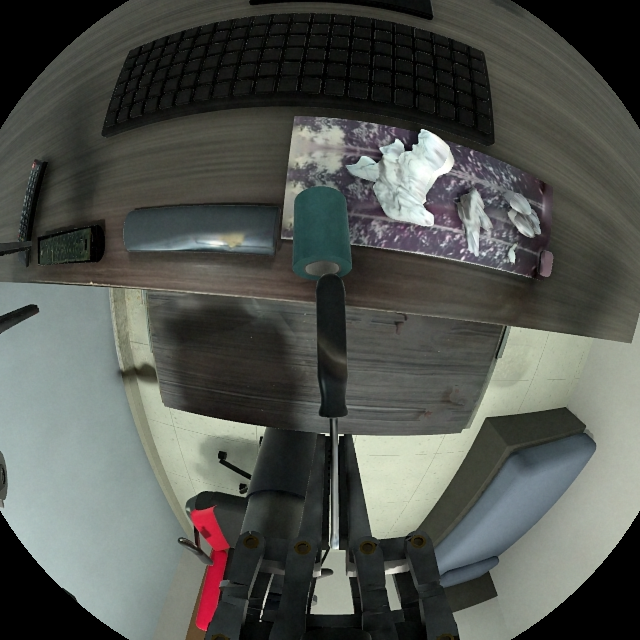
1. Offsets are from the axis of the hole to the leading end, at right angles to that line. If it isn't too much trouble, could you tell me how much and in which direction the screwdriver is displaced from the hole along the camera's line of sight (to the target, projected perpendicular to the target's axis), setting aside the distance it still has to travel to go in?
8.4 mm away from the camera

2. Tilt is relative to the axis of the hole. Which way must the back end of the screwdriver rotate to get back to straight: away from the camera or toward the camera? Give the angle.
Toward the camera, 2°

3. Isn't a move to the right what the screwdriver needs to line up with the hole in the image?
No

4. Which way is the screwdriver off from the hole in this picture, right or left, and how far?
Right, 4.6 mm
